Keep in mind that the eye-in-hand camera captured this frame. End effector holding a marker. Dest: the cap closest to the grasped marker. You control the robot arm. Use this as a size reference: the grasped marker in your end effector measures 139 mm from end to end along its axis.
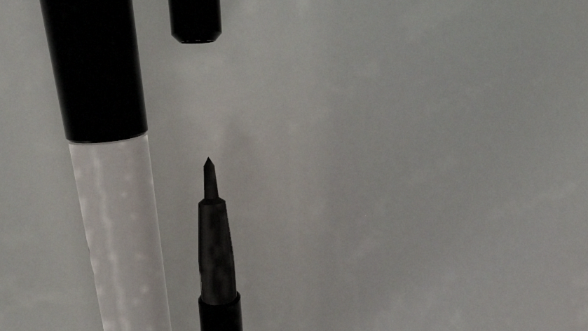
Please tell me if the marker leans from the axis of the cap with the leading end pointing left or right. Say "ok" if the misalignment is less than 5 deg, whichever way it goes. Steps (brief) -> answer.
Leading end at (208, 156)
30 mm back along its center line: (218, 289)
If it were straight, that would be at (217, 277)
The difference has a component of 0.8 px right
At about 4.32 px/mm, that's 0.8 / 4.32 = 0.2 mm
Its back end leans asin(0.2 / 30) = 0° that way
Answer: ok
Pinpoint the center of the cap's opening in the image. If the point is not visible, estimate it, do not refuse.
(197, 42)
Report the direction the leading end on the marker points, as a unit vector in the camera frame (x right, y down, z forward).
[-0.07, -0.99, -0.09]
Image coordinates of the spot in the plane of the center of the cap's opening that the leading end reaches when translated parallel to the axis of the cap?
(199, 41)
